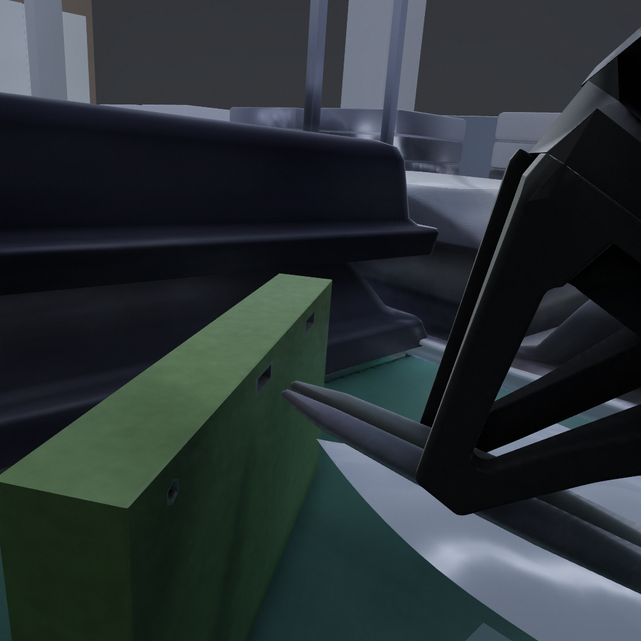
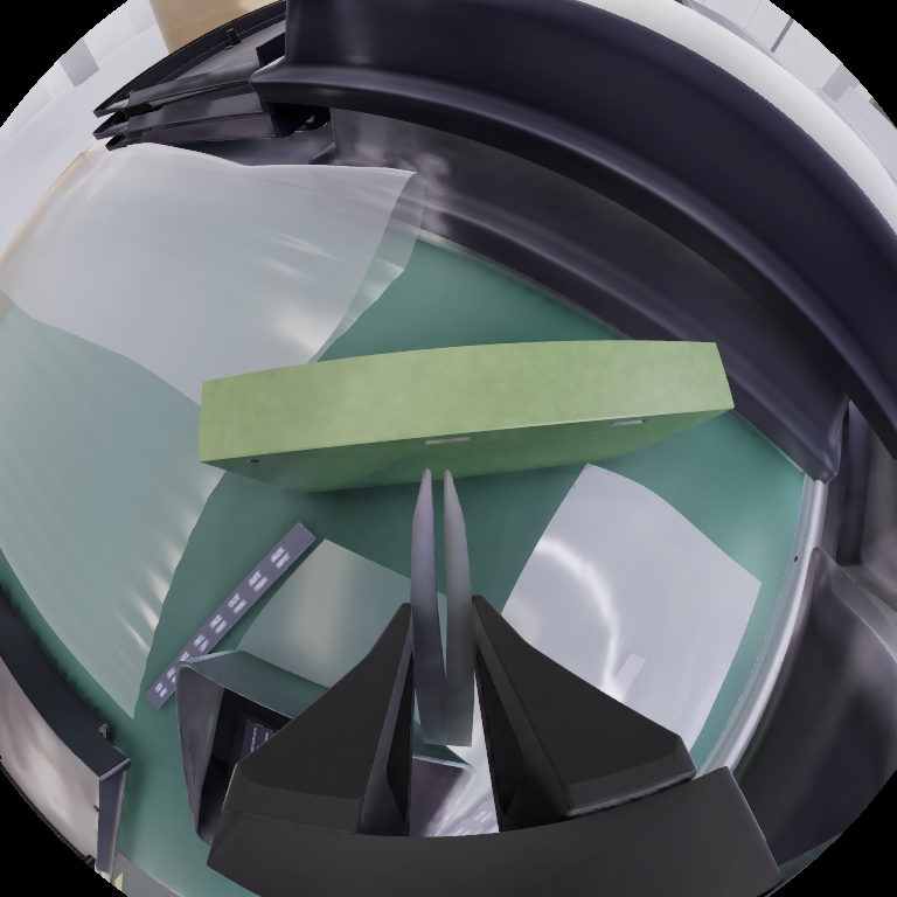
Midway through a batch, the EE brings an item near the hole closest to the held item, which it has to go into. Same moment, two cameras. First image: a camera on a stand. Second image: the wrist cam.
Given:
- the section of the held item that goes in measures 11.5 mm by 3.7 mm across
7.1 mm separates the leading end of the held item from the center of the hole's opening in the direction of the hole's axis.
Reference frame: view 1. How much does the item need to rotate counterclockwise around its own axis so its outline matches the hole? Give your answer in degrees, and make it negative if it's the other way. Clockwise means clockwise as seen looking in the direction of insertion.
-8

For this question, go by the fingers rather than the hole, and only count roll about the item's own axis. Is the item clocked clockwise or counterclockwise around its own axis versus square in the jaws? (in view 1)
counterclockwise

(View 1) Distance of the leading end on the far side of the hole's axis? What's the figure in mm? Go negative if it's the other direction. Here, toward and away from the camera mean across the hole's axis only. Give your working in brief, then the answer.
View 1: leading end at (285, 387), hole at (264, 378)
View 2: leading end at (436, 467), hole at (448, 440)
Let g be the gap along the axis, d the offset away from view 1's camera, and s the offset downward in view 1
s ≈ 1.6 mm
In view 1 it looks 5.9 mm out along the axis: 0.96 g + 0.26 d = 5.9
In view 2 it looks -3.9 mm across the axis (right is positive): 0.87 d - 0.48 s = -3.9
Solving: g = 7.1 mm, d = -3.6 mm
=> -3.6

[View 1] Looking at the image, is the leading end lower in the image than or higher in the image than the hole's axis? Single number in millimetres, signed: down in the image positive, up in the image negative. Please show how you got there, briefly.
Leading end at (285, 387), hole at (264, 378)
Gap along the axis ≈ 7.1 mm
Pushed straight in, it lands at (260, 383)
Its miss has a component of 5.9 px down in the image
Scale that way ≈ 3.64 px/mm
Offset = 5.9 / 3.64 = 1.6 mm
=> 1.6

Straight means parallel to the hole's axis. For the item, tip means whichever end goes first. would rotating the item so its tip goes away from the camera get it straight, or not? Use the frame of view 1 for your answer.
yes

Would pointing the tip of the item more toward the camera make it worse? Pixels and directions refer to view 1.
Yes

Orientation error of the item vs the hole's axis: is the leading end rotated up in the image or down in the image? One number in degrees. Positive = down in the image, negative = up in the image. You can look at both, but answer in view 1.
-16
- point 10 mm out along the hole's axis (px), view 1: (299, 383)
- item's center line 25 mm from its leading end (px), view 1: (369, 428)
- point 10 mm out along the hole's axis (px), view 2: (452, 477)
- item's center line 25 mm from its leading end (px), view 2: (439, 555)
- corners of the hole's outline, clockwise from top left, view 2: (425, 441), (471, 436), (469, 440), (425, 444)
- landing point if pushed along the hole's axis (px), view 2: (433, 442)

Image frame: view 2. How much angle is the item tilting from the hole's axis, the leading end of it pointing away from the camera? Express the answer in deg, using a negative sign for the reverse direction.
-16

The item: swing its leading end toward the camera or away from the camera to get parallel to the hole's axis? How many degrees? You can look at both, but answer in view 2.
16 deg away

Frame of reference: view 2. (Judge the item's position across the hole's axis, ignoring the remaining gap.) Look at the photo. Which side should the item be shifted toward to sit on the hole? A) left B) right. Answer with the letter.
B

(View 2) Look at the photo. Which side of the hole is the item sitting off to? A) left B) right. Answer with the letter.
A
